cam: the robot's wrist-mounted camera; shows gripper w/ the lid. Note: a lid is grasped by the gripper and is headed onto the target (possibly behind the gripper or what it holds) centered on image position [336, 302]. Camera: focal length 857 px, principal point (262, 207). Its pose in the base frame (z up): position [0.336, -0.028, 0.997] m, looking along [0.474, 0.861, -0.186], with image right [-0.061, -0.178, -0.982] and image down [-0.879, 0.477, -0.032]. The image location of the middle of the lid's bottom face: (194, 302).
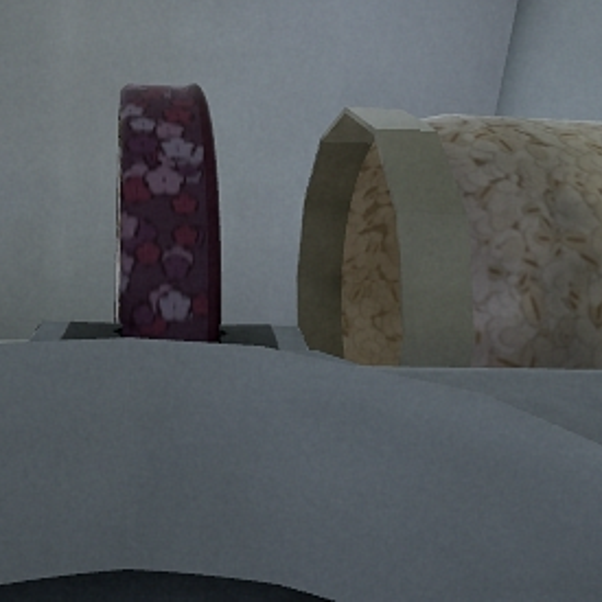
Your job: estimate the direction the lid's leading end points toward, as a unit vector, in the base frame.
[0.01, -0.02, -1.00]
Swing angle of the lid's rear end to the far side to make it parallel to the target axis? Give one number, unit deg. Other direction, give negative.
-1
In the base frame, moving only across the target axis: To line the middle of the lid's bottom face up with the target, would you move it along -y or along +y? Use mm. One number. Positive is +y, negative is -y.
-0.4
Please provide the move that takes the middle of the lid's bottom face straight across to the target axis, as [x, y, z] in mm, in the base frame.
[0.4, -0.4, 0.0]
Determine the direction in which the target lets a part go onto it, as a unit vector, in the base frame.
[0.00, 0.00, -1.00]
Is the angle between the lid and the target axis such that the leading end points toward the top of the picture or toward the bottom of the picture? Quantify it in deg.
Up, 1°
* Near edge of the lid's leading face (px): (222, 303)
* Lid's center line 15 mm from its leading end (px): (130, 303)
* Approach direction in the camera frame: [0.98, 0.03, 0.19]
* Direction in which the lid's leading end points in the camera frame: [0.98, 0.02, 0.18]
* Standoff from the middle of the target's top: 35.1 mm
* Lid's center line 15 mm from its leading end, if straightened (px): (130, 302)
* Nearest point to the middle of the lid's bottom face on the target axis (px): (194, 300)
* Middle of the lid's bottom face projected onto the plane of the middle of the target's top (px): (336, 304)
